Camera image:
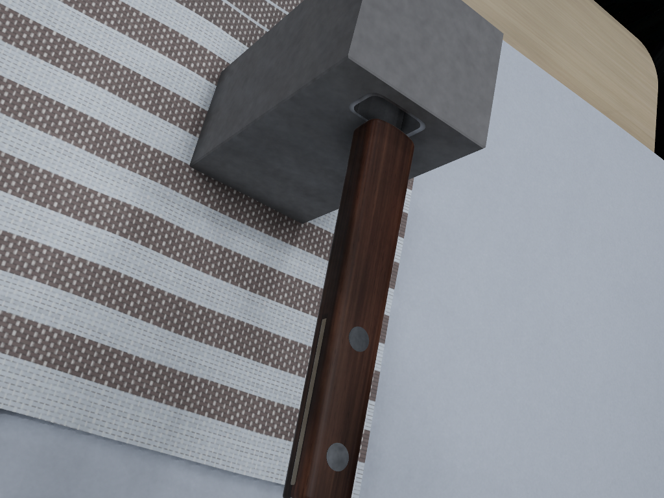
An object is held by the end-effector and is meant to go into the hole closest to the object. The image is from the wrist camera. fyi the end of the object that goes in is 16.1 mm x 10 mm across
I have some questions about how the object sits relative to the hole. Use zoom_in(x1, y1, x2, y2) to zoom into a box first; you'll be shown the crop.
zoom_in(220, 50, 500, 330)
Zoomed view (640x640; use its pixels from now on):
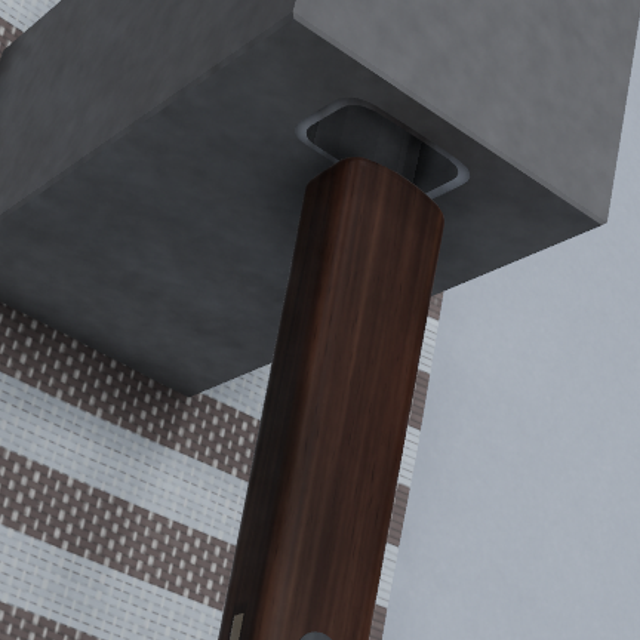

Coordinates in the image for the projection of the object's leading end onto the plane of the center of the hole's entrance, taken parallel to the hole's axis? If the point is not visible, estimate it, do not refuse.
[383, 165]

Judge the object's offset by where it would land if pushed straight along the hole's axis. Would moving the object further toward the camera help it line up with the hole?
Yes

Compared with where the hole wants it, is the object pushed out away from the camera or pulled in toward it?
Pushed out

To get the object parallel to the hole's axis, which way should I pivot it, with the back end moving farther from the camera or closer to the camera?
farther

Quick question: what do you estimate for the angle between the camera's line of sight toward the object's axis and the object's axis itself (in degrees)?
54°

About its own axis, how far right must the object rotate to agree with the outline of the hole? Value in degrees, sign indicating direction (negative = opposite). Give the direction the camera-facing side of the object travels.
0

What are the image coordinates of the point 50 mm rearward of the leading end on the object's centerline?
[306, 569]

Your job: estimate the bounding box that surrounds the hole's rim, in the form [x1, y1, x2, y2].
[306, 105, 458, 197]

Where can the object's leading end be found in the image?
[378, 188]

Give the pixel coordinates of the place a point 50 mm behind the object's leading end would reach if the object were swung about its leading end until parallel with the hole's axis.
[291, 577]

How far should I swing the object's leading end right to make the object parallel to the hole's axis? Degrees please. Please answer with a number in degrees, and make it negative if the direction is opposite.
2

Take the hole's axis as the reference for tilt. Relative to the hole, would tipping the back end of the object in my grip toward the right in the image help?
No

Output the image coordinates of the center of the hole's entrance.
[382, 152]

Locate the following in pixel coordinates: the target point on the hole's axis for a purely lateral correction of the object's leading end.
[377, 176]

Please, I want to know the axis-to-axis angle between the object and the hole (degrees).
4°
